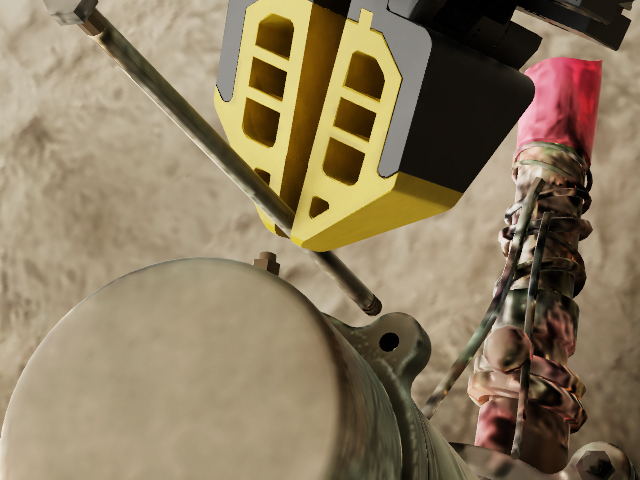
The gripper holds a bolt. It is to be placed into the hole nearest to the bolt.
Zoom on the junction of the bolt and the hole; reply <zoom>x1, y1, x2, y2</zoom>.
<zoom>330, 270, 450, 390</zoom>
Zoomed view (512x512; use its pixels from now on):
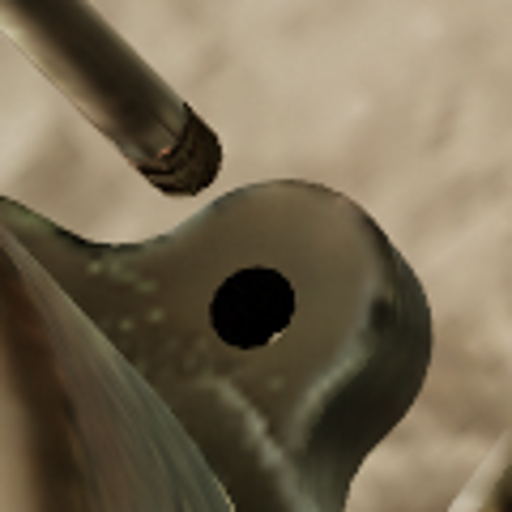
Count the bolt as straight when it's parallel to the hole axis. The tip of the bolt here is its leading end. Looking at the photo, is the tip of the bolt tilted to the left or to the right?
To the right.
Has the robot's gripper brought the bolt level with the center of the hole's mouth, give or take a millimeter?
no
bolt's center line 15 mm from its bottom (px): (105, 79)
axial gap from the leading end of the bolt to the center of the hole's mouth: 22.6 mm
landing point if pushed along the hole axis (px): (296, 295)
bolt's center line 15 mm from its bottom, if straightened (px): (111, 70)
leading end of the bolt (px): (187, 163)
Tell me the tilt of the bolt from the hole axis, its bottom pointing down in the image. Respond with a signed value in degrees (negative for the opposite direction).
-2
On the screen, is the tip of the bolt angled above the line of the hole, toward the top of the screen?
Yes
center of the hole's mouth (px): (253, 308)
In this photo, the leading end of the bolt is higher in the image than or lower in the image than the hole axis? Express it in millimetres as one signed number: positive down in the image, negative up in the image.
-0.4
